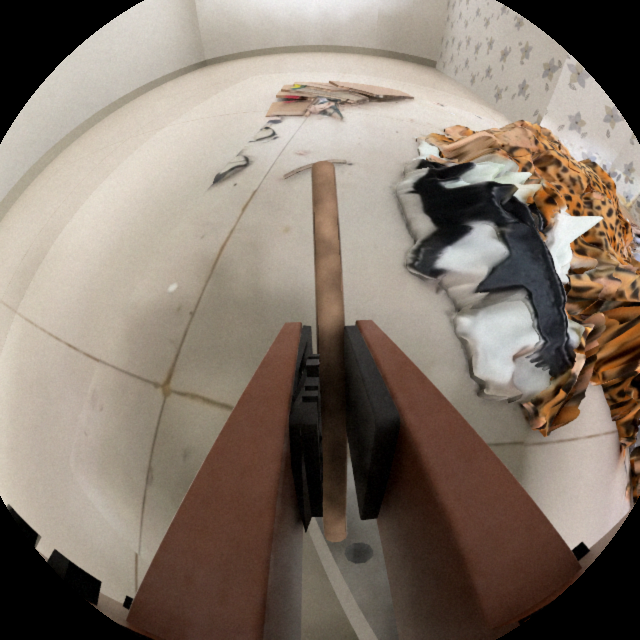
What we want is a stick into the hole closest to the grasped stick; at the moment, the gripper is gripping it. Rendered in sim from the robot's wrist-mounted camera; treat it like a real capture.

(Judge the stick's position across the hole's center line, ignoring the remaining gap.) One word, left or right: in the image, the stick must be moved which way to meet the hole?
right
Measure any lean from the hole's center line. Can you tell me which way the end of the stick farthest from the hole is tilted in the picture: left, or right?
Left
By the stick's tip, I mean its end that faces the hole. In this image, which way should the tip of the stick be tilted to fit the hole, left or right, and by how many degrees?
Left, 2 degrees
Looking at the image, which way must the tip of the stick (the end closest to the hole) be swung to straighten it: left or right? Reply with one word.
left
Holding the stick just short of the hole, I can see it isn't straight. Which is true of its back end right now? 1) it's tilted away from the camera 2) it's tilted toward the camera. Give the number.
1
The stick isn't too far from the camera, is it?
Yes, it is.
